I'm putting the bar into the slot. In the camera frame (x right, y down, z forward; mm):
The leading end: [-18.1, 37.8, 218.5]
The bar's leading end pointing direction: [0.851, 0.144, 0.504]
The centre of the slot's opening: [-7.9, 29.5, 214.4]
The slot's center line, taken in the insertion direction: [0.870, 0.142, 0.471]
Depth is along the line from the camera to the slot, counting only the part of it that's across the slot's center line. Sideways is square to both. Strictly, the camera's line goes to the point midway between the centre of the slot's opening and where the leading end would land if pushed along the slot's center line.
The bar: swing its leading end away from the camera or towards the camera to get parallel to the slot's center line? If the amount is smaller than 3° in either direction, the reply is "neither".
neither
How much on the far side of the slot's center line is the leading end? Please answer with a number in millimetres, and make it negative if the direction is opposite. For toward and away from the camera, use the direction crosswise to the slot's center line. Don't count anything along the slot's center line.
9.3
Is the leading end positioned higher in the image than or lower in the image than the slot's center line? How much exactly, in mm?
Lower, 8.3 mm
